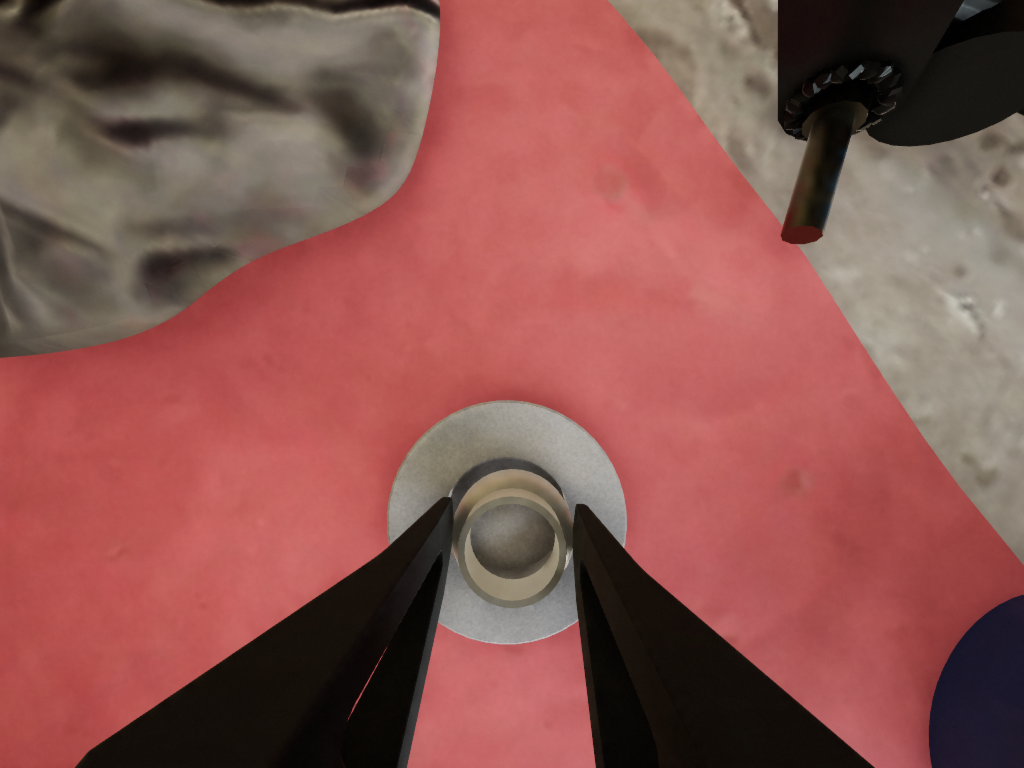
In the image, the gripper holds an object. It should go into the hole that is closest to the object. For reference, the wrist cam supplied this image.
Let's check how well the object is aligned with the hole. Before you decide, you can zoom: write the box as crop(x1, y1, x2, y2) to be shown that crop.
crop(400, 390, 630, 620)
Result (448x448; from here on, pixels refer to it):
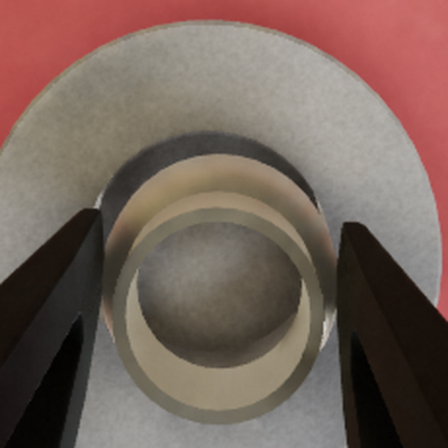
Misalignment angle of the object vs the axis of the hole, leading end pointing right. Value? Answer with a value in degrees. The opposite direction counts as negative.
1
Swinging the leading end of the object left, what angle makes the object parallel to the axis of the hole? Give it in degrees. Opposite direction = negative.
1
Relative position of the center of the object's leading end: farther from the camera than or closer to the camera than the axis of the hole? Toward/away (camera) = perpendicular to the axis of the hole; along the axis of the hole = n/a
farther
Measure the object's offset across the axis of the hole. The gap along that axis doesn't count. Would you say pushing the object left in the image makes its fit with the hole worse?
No
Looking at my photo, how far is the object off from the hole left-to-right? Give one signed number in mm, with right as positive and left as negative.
+2.2 mm
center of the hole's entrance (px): x=207, y=255
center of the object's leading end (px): x=219, y=269
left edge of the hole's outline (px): x=83, y=249
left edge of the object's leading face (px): x=106, y=263
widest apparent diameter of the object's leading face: 232 px
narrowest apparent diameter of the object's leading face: 225 px
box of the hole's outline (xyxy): [84, 131, 330, 381]
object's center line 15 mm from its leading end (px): x=218, y=306
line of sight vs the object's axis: 20°
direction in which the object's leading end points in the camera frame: [0.02, 0.05, 1.00]
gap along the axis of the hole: 4.7 mm
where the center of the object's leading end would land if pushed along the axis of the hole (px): x=220, y=259
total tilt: 1°
